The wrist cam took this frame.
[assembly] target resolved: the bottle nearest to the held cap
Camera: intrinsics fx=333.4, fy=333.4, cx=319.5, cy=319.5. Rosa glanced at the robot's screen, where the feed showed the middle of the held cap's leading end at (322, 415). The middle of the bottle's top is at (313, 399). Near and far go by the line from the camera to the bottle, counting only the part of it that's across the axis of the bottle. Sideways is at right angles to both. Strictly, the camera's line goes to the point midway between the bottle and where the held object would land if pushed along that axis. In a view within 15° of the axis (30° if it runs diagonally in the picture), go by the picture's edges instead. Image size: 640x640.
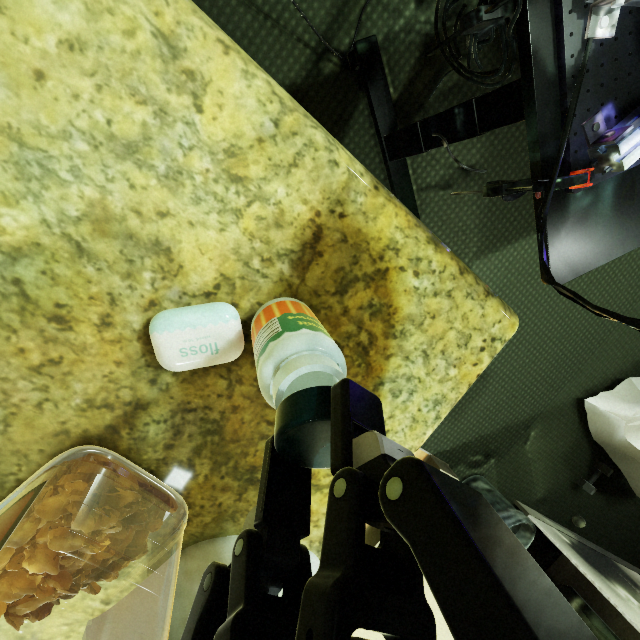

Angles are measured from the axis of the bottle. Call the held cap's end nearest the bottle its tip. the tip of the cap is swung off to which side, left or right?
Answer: right
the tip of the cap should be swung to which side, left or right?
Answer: left
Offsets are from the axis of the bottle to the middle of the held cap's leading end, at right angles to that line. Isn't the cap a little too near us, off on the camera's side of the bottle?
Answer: Yes
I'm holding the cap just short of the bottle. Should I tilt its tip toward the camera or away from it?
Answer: Away from the camera.
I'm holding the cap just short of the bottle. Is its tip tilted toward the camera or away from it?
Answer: Toward the camera.
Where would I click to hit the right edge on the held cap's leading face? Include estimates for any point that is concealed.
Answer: (368, 406)
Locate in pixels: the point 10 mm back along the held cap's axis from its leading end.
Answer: (323, 436)
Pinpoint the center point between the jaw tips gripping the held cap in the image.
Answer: (320, 416)
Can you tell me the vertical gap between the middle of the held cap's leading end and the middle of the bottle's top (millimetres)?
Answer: 20.5 mm
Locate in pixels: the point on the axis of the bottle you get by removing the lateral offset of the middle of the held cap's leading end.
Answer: (324, 424)
